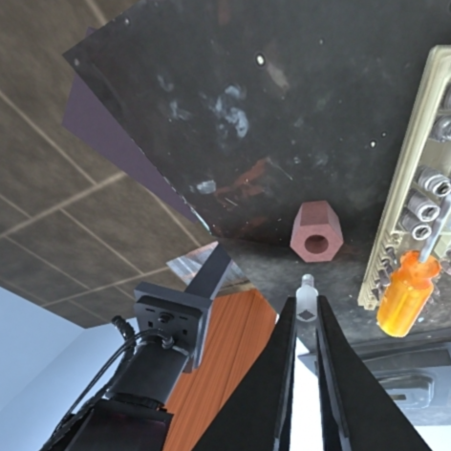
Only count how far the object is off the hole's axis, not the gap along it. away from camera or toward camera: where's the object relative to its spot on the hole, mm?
away from camera, 6 mm
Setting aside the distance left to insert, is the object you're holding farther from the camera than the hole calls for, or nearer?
Farther
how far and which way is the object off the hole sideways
5 mm left
